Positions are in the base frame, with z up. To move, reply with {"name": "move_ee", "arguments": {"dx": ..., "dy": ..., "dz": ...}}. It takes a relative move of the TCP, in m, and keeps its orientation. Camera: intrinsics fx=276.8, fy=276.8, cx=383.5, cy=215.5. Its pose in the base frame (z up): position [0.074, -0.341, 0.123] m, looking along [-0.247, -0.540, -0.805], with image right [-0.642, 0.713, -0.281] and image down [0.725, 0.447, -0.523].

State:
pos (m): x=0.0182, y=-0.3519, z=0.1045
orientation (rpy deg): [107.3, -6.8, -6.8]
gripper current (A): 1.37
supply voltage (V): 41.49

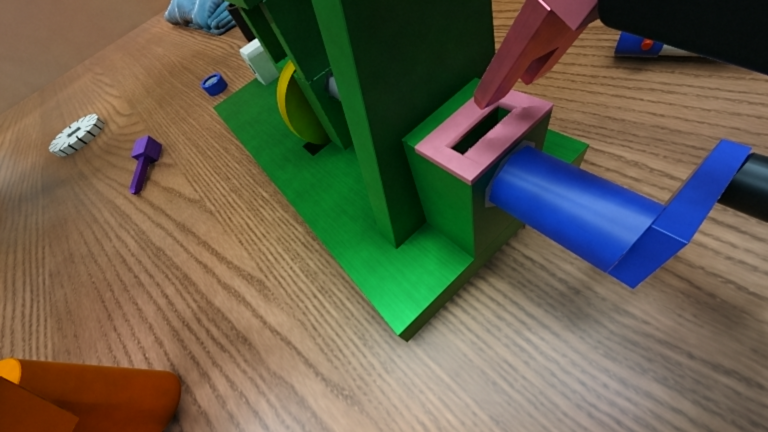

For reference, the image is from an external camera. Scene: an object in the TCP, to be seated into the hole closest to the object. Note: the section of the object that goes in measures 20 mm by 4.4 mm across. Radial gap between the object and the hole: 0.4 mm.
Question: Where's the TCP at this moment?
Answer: x=0.0182, y=-0.3519, z=0.1045
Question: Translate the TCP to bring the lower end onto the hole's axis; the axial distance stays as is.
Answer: {"name": "move_ee", "arguments": {"dx": 0.0019, "dy": -0.0051, "dz": 0.0000}}
